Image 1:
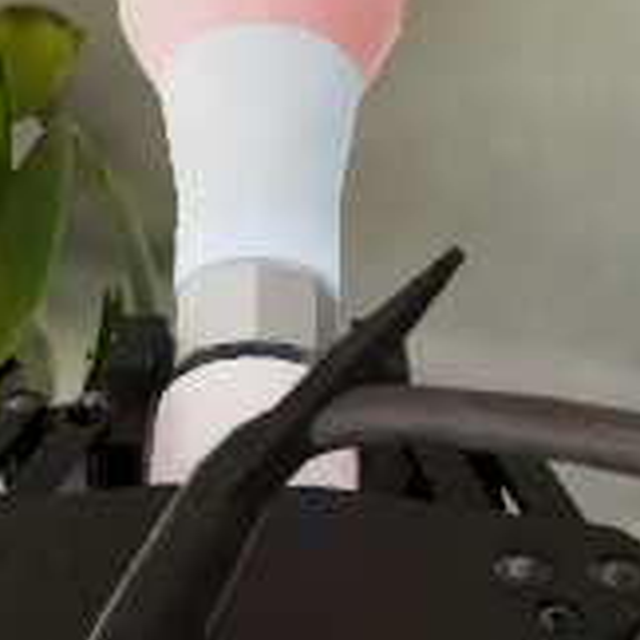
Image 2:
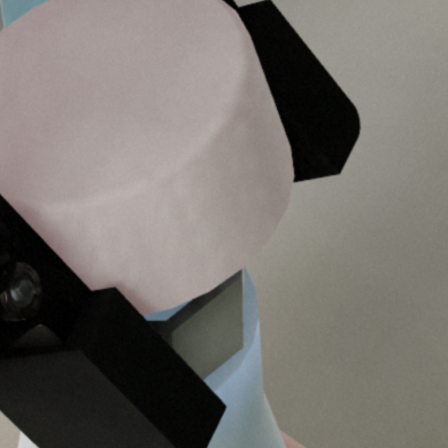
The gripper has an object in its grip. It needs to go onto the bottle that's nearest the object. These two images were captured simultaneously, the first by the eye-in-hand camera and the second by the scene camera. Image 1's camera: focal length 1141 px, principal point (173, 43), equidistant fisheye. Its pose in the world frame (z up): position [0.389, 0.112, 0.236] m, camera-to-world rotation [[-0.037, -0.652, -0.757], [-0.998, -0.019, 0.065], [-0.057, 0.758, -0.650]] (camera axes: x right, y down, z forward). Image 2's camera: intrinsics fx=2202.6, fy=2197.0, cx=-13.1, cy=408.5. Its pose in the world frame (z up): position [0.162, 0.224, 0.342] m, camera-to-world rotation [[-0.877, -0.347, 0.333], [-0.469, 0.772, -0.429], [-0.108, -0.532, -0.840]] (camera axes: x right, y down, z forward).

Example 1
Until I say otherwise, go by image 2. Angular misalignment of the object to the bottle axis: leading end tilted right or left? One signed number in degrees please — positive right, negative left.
+13
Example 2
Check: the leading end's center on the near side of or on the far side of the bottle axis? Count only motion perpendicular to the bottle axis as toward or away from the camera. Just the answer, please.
near side
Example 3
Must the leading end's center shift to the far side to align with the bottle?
yes
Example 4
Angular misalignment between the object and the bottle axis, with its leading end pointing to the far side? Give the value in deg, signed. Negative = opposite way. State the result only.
-7
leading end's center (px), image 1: (256, 420)
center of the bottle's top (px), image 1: (255, 373)
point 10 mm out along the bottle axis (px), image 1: (254, 434)
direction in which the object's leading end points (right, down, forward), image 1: [0.08, -0.56, 0.82]
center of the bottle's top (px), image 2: (127, 237)
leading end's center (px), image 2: (143, 199)
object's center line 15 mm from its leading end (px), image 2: (96, 92)
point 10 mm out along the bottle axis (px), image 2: (121, 175)
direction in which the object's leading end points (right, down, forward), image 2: [0.34, 0.59, 0.73]
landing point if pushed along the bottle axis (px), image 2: (146, 241)
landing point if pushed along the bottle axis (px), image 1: (257, 378)
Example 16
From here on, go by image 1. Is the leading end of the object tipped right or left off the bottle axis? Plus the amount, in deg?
right, 1°
